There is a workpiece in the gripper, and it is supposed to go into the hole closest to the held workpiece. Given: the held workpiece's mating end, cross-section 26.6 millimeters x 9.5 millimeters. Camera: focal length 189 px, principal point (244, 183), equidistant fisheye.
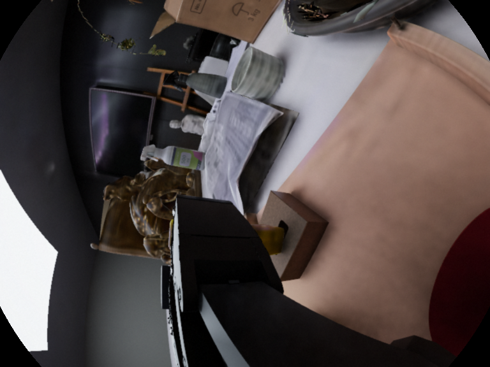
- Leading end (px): (281, 240)
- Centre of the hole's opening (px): (278, 237)
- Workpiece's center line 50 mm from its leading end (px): (224, 239)
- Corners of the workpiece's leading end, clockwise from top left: (280, 227), (285, 228), (282, 254), (276, 251)
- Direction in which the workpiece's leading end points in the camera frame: [0.93, 0.13, 0.35]
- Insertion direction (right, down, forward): [0.90, 0.16, 0.40]
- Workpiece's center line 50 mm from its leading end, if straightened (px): (225, 239)
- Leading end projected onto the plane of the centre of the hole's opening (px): (281, 240)
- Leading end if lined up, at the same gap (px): (278, 237)
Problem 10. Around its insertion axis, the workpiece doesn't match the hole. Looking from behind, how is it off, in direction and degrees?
Counter-clockwise by 21.8°
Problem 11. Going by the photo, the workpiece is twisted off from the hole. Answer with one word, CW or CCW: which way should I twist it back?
CW
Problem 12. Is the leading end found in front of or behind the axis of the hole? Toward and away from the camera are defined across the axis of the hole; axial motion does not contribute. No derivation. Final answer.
In front
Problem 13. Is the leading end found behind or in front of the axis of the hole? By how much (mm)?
In front, 4.7 mm
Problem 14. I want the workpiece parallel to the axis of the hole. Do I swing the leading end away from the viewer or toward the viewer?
Away
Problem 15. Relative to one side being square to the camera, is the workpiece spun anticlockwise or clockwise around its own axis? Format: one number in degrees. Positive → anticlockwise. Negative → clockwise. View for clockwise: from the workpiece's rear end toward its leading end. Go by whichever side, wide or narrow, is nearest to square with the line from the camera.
-13.3
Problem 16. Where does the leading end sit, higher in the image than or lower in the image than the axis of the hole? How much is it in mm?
Lower, 2.3 mm
